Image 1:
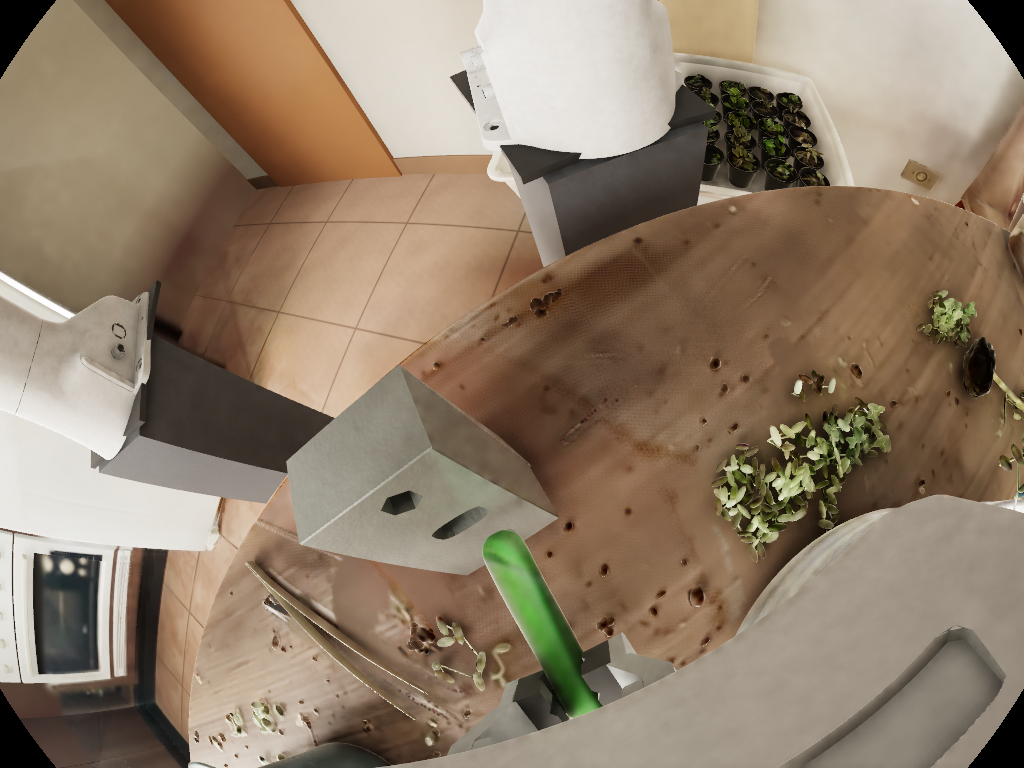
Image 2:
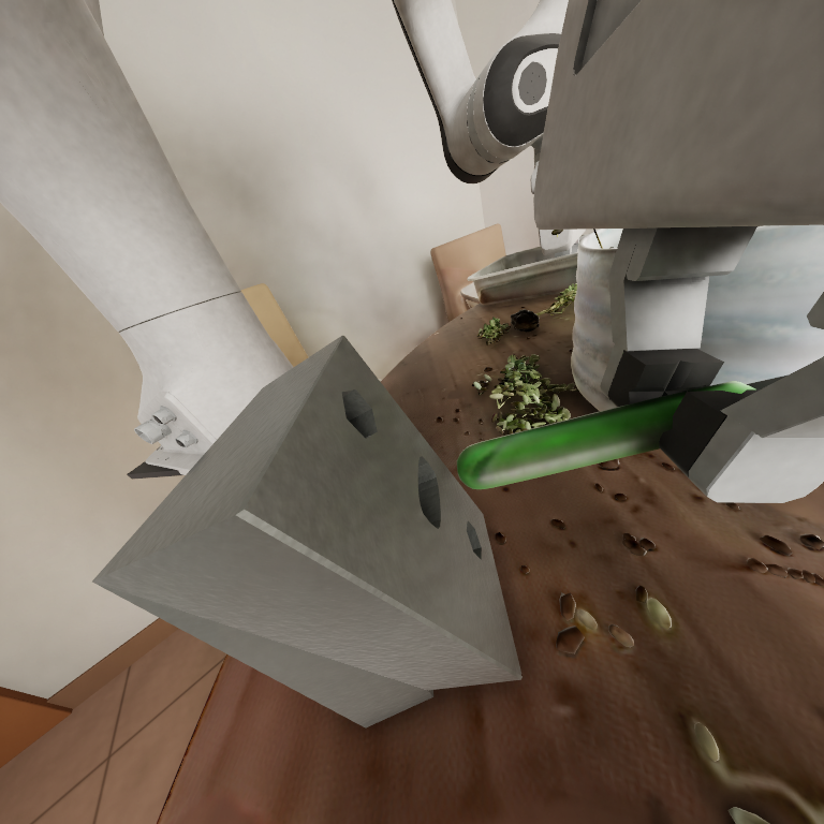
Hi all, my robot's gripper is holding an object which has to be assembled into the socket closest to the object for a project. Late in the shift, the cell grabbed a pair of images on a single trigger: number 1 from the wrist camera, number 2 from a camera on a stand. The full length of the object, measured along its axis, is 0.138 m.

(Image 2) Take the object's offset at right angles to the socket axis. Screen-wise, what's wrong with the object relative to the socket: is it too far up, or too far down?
It's too far up on the screen.

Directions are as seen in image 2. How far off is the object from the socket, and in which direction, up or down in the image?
2 mm up

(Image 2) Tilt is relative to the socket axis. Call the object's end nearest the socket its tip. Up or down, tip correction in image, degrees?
Down 8°

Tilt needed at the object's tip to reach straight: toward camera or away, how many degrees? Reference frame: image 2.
Away, 3°

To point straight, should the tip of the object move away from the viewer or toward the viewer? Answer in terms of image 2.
away

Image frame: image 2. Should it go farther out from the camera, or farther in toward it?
Farther in toward the camera, 9 mm.
